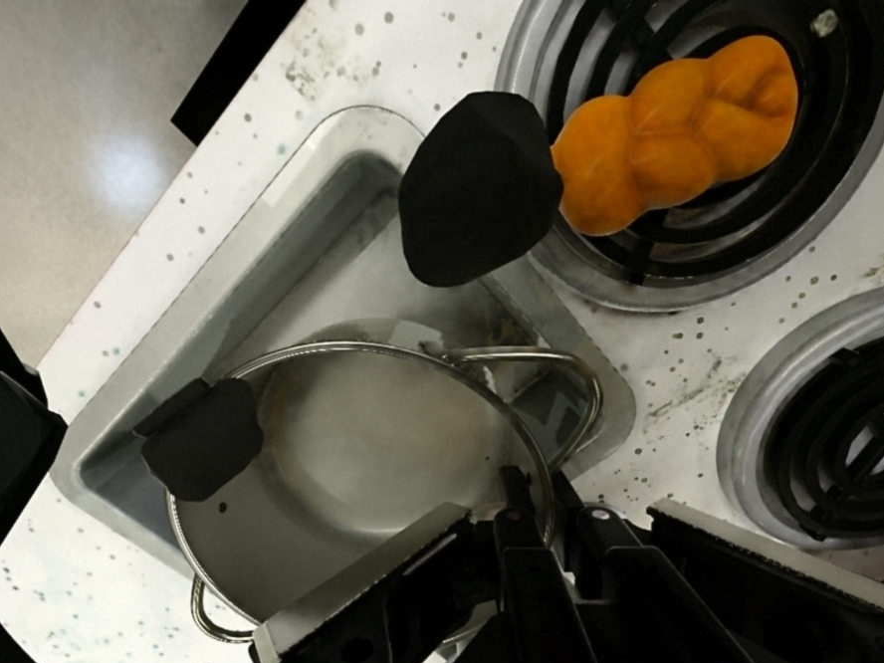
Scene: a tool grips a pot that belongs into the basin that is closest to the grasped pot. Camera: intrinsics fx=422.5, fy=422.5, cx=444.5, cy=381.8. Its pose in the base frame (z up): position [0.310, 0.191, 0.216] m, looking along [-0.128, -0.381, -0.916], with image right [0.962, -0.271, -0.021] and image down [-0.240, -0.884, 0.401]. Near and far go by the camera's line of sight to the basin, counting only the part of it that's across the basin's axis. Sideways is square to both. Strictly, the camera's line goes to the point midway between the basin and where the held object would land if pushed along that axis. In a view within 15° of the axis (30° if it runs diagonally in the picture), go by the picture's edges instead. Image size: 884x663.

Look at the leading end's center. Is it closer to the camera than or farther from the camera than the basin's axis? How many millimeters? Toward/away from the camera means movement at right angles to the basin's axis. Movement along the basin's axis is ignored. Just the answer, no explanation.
21.7 mm closer
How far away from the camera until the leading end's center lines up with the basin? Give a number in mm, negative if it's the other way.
21.7
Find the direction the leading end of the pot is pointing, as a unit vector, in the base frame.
[-0.02, -0.01, -1.00]
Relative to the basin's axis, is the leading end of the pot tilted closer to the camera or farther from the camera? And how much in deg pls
1.3° farther
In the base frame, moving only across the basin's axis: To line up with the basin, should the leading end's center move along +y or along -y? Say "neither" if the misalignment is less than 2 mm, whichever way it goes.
-y
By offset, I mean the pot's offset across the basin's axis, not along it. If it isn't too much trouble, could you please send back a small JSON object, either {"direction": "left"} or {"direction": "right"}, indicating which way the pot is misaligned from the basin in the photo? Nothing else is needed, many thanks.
{"direction": "right"}
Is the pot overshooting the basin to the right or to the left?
right
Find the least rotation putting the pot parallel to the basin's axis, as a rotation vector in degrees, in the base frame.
[1, -1, 0]
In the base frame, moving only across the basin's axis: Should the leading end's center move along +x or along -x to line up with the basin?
-x
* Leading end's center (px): (387, 435)
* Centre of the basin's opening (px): (328, 451)
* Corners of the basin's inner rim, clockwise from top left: (368, 131), (618, 422), (305, 637), (65, 478)
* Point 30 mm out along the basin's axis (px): (309, 490)
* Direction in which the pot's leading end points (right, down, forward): [0.01, -0.38, 0.92]
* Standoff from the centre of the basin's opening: 2.9 mm
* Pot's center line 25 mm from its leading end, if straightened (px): (378, 466)
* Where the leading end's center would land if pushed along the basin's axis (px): (387, 432)
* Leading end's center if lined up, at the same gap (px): (327, 455)
